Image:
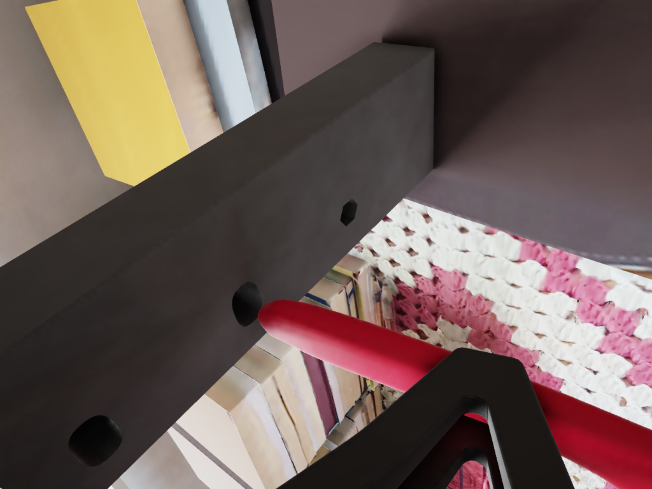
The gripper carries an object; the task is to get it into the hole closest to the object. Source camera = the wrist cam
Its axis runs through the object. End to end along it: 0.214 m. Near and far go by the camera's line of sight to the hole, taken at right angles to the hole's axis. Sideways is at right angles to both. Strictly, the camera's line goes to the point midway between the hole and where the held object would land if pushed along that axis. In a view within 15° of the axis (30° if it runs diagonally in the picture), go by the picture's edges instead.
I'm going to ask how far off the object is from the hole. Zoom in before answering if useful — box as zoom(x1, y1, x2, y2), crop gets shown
zoom(200, 210, 450, 460)
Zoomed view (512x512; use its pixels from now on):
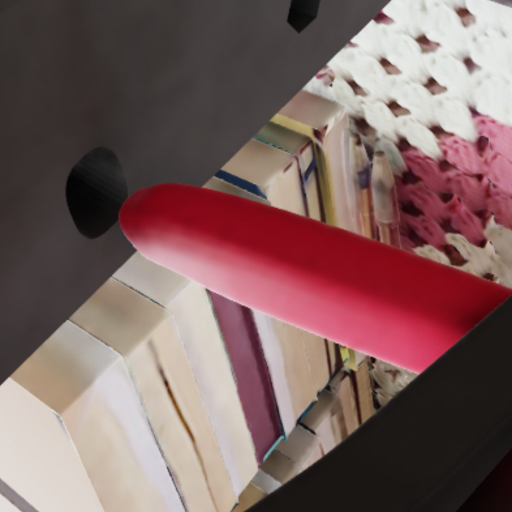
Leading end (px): (128,208)
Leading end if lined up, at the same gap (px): (139,217)
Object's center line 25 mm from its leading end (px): (260,259)
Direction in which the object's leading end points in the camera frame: [-0.81, -0.20, 0.55]
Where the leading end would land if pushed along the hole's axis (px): (86,184)
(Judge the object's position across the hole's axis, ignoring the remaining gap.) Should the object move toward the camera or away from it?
away
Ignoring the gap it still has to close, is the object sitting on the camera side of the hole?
Yes
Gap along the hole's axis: 9.6 mm
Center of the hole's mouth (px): (97,193)
